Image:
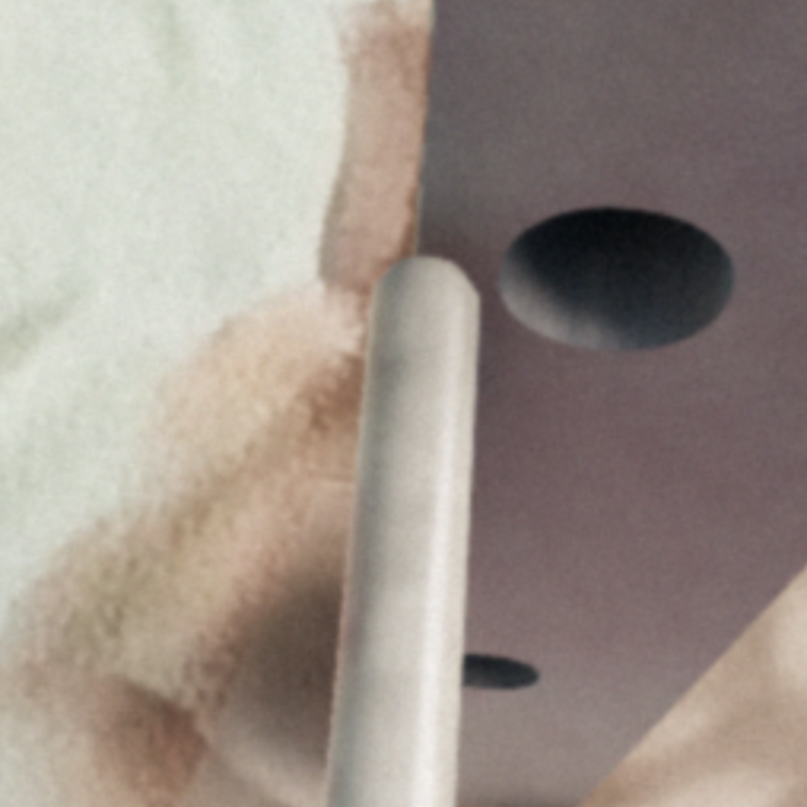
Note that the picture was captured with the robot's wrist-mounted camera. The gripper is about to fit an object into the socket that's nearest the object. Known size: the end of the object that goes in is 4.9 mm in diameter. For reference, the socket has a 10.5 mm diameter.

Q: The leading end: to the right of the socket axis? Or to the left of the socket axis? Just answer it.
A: left
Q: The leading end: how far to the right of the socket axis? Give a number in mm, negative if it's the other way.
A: -8
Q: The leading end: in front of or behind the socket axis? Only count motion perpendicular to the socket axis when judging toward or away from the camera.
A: in front
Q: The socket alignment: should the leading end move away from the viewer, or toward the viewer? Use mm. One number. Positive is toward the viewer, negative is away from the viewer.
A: -2
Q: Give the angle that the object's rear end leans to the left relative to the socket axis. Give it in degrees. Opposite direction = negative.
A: -2
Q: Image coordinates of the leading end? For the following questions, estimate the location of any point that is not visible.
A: (427, 280)
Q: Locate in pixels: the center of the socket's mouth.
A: (614, 285)
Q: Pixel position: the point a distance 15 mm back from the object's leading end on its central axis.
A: (403, 612)
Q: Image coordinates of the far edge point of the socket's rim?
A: (601, 350)
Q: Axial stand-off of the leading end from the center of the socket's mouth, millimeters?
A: 2 mm
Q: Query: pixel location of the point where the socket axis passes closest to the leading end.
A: (611, 327)
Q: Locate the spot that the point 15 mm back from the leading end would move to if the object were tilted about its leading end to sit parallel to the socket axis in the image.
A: (392, 610)
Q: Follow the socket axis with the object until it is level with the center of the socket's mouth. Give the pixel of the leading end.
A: (432, 237)
